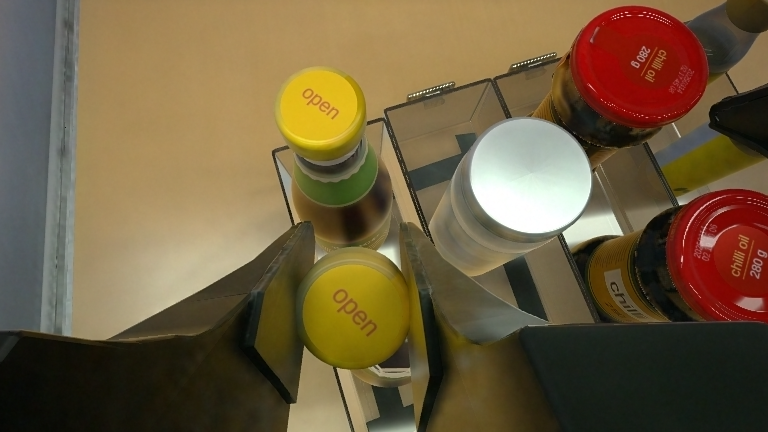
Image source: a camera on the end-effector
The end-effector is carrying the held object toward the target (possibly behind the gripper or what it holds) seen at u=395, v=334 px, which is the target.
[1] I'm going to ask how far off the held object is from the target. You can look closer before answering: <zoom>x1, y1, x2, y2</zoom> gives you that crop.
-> <zoom>190, 122, 500, 432</zoom>
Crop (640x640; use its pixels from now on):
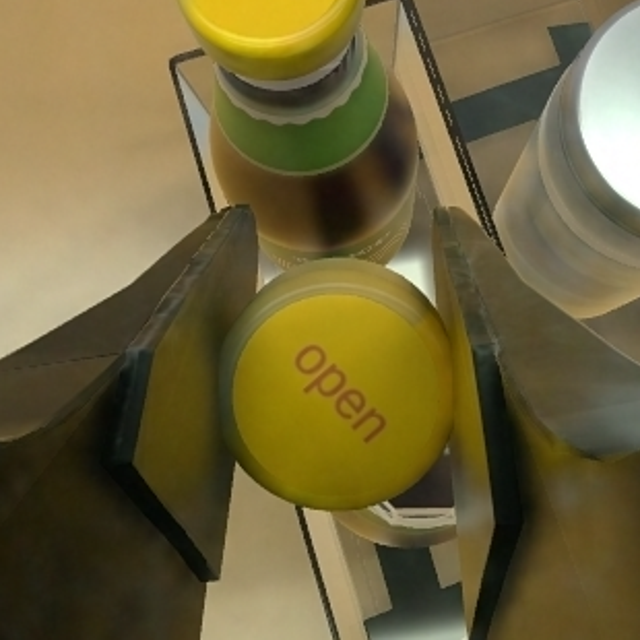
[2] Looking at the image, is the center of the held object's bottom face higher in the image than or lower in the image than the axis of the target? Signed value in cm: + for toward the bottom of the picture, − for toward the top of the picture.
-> -0.98
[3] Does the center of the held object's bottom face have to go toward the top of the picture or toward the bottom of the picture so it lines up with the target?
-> Down
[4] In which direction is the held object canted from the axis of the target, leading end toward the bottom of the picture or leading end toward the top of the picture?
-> Up
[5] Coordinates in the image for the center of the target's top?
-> [424, 437]
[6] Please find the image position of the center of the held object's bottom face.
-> [340, 369]
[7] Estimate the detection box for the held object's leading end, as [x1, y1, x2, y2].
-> [226, 256, 453, 479]
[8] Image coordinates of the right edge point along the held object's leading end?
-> [453, 368]
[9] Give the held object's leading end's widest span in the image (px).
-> 227
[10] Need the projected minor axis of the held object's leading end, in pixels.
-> 221
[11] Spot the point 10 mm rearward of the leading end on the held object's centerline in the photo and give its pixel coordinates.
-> [337, 389]
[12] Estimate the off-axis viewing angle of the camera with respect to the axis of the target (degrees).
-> 3
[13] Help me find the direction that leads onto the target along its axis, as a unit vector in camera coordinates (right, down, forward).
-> [-0.01, 0.24, 0.97]
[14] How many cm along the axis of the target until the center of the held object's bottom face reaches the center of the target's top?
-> Can't tell exactly from nearly end-on: roughly 0.10 to 1.60 cm. A look from the side would help.
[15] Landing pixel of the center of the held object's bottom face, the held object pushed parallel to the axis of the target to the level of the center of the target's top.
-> [343, 372]
